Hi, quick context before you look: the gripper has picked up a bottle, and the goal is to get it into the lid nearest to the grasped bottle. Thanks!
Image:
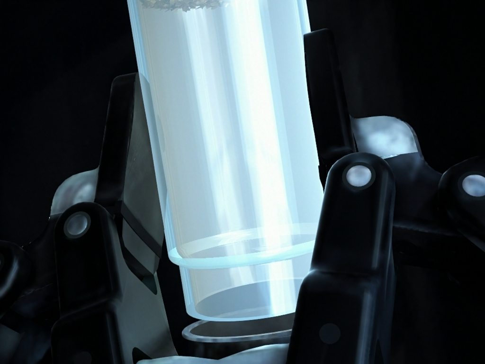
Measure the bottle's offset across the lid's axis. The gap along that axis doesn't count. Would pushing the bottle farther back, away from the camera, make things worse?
No

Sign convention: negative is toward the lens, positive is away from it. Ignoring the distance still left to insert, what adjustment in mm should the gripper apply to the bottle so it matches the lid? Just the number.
7.2

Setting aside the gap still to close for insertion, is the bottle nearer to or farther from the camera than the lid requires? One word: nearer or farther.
nearer

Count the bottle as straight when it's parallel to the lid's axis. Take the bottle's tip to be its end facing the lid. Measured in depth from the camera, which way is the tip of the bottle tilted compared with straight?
Away from the camera

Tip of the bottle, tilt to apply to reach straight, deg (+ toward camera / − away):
6°

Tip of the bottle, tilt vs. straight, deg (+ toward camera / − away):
-6°
